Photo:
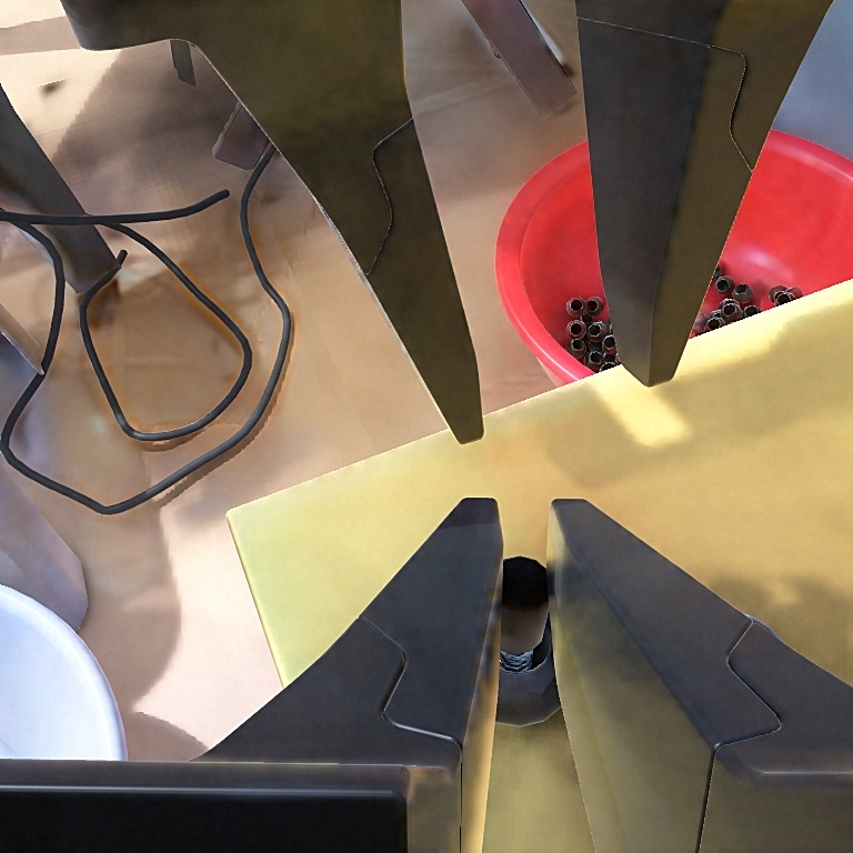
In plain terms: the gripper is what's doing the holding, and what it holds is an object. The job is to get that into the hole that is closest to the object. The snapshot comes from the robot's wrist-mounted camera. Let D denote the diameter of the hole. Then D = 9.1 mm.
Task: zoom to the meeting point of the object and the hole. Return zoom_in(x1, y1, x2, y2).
zoom_in(440, 560, 610, 730)
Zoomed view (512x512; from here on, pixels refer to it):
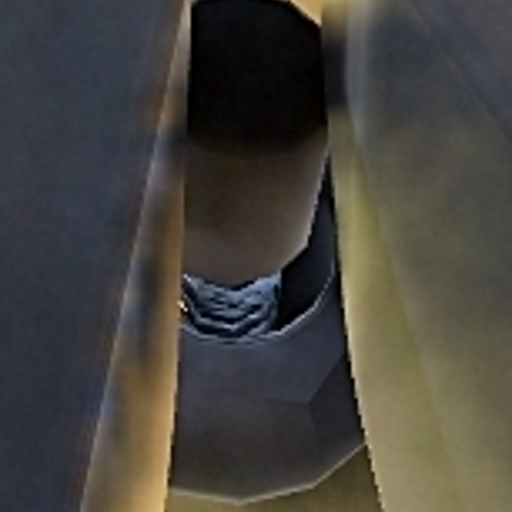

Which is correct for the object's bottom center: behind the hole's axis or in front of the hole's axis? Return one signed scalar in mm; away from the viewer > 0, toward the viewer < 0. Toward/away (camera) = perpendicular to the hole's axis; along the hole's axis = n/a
-0.4

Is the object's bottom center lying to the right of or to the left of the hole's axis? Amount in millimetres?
left, 0.4 mm

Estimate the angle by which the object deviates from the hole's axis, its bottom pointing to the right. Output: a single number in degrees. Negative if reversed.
-2

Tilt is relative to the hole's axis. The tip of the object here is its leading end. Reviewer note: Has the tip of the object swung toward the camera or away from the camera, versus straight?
The tip has swung 2° toward the camera.

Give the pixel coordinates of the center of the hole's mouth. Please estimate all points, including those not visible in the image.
(233, 238)

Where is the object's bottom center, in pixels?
(225, 206)

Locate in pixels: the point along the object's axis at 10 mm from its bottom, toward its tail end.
(240, 98)

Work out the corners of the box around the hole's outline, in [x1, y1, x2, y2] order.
[130, 142, 334, 337]

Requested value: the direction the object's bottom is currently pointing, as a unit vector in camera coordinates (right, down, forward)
[0.01, 0.61, 0.79]

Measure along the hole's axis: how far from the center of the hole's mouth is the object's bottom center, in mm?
4.2 mm

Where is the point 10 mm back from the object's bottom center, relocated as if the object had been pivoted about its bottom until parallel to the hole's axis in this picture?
(231, 107)

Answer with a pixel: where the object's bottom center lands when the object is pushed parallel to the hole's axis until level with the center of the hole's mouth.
(222, 245)
